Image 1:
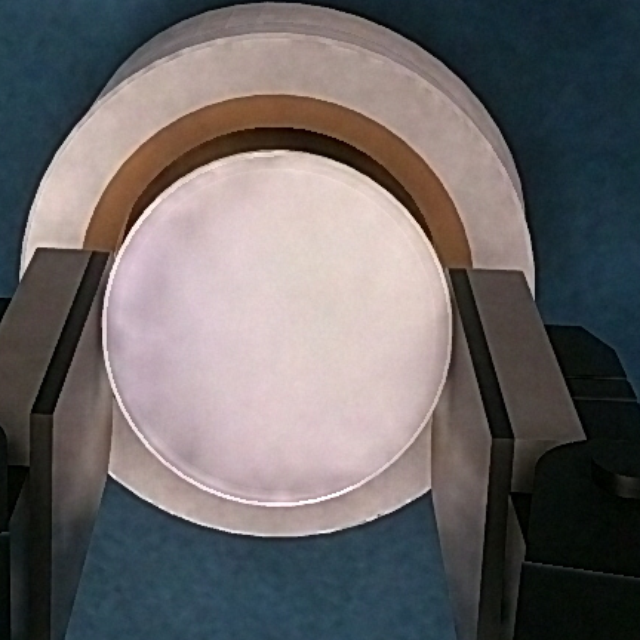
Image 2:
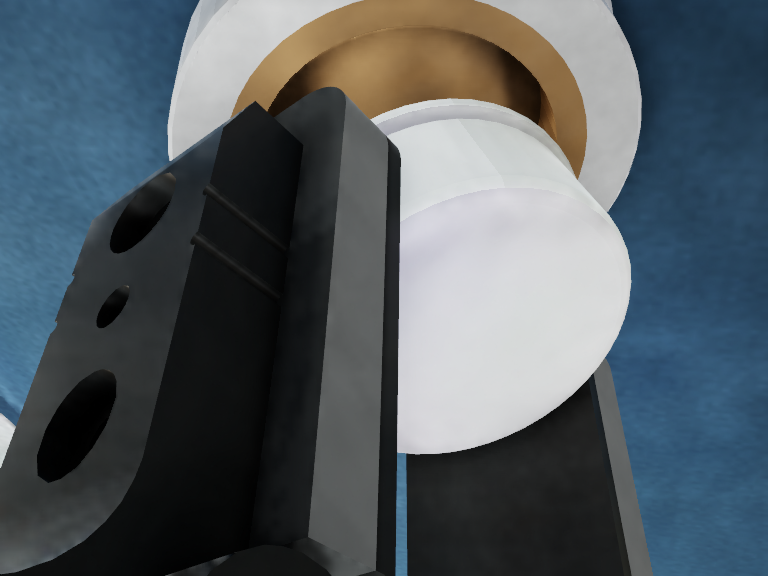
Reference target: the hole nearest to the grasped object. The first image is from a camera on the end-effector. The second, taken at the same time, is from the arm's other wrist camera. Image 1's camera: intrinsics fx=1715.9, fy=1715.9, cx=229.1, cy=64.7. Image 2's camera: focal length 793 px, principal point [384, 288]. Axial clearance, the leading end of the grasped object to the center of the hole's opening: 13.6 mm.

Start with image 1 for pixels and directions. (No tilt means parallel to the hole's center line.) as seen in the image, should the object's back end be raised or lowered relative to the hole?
it should be lowered.

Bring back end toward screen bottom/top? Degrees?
Toward screen bottom, 13°
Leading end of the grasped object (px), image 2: [427, 248]
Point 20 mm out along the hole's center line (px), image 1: [269, 346]
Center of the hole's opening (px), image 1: [275, 290]
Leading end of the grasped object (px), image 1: [275, 320]
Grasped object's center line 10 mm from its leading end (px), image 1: [276, 324]
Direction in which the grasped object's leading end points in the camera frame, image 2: [-0.26, -0.59, 0.77]
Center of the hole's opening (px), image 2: [407, 166]
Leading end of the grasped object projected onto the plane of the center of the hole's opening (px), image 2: [414, 165]

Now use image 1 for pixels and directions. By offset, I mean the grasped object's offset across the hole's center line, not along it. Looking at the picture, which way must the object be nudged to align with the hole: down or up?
Down

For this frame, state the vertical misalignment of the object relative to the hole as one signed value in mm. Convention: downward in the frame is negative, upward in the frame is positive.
+1 mm

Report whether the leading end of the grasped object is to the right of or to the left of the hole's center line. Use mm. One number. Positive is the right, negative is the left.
0
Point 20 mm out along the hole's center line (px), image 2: [427, 295]
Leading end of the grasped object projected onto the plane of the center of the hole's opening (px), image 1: [278, 284]
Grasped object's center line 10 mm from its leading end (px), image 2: [462, 309]
